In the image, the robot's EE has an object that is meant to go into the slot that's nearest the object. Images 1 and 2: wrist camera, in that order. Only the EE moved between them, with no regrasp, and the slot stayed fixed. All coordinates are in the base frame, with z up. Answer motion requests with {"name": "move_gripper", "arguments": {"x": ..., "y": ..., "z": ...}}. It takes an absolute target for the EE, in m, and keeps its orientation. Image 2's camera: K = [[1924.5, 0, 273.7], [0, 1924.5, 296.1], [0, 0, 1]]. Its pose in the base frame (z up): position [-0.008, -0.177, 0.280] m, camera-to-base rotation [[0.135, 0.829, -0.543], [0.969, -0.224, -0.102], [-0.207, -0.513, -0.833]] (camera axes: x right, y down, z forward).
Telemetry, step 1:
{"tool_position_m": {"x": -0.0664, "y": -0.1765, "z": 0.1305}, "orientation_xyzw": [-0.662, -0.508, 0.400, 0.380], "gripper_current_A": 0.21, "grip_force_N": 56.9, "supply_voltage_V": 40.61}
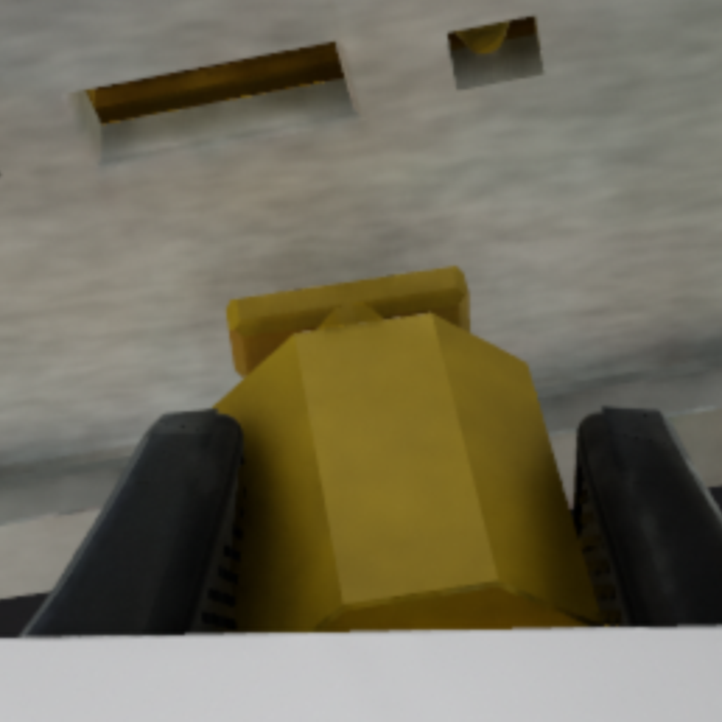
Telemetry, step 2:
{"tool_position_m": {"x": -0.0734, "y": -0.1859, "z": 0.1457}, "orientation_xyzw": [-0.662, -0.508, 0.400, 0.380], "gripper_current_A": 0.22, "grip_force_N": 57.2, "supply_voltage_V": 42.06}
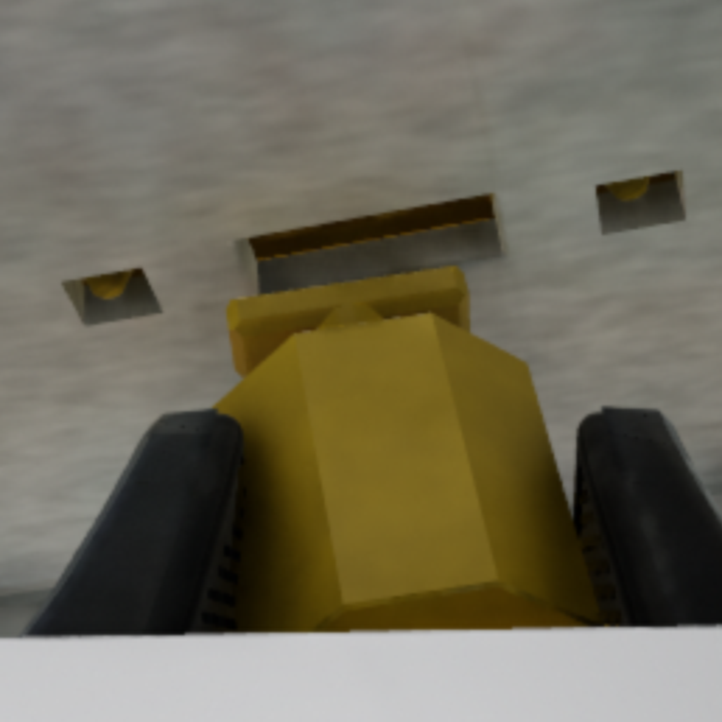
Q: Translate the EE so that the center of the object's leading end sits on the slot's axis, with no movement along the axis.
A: {"name": "move_gripper", "arguments": {"x": -0.0732, "y": -0.1832, "z": 0.1455}}

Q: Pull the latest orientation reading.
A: [-0.662, -0.508, 0.400, 0.380]

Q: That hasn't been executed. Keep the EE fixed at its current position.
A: {"name": "move_gripper", "arguments": {"x": -0.0734, "y": -0.1859, "z": 0.1457}}
